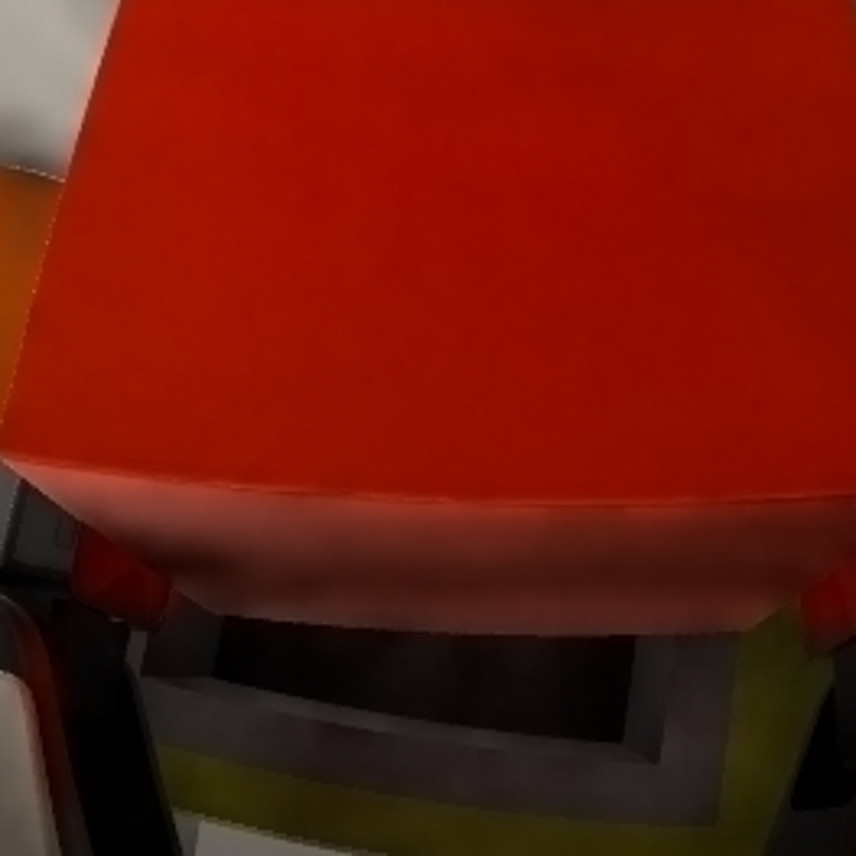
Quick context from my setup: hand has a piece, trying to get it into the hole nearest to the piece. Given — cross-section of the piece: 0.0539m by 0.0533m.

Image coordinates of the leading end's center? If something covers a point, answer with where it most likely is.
(487, 391)
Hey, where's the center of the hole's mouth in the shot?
(434, 491)
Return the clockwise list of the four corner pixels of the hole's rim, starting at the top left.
(246, 231), (705, 290), (659, 764), (138, 677)
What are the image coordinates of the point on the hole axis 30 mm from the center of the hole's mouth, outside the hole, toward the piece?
(417, 433)
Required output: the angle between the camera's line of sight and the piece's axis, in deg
20.5
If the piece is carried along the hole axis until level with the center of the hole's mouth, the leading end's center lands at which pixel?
(487, 399)
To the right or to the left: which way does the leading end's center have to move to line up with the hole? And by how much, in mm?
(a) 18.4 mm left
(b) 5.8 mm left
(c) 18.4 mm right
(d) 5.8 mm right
b
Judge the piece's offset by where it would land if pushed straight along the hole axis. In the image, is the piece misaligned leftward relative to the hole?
No
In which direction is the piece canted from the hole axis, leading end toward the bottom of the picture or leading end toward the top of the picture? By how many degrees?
6.0 degrees down
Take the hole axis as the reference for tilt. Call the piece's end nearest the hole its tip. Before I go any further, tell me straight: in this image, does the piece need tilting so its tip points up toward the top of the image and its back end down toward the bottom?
Yes
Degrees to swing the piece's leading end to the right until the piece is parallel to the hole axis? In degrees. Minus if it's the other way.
-0.1
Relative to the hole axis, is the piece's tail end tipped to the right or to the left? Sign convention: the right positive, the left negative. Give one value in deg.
-0.1
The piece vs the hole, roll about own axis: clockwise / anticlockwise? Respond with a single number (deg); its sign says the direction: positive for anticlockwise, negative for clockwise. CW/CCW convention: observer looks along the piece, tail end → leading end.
6.3
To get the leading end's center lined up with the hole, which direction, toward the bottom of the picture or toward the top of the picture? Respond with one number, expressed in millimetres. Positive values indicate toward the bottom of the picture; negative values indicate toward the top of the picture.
10.5
